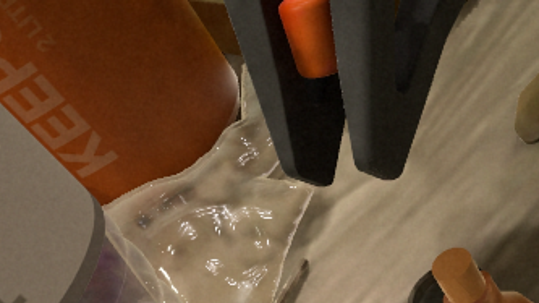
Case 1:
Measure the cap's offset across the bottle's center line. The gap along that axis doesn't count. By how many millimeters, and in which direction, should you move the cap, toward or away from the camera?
8.8 mm toward the camera

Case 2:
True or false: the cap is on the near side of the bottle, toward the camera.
False

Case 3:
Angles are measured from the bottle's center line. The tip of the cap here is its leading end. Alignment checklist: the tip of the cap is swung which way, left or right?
left

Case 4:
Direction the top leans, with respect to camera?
Away from the camera.

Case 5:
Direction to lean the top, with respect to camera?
Toward the camera.

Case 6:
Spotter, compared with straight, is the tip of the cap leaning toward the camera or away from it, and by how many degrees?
Toward the camera, 12°
